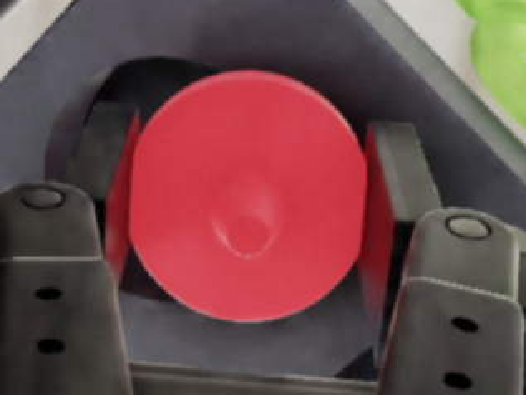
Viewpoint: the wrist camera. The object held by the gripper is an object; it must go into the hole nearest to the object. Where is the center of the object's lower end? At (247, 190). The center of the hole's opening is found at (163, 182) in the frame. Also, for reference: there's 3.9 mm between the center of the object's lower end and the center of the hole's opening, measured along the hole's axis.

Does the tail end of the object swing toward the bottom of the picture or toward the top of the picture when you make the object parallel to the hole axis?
down
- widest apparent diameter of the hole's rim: 253 px
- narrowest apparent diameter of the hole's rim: 236 px
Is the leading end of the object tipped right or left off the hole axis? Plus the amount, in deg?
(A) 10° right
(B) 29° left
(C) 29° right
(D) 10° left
D
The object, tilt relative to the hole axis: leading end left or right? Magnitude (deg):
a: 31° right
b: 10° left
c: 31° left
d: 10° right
b
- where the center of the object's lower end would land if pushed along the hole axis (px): (251, 184)
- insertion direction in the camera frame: [0.22, -0.24, 0.94]
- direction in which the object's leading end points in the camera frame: [0.04, -0.18, 0.98]
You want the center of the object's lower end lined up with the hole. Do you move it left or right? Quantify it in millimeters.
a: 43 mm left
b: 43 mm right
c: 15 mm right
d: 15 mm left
d
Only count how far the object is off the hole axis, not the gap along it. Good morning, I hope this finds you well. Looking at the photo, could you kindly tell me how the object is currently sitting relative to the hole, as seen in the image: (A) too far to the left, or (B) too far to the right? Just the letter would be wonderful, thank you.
B
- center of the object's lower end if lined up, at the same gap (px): (157, 188)
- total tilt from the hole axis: 11°
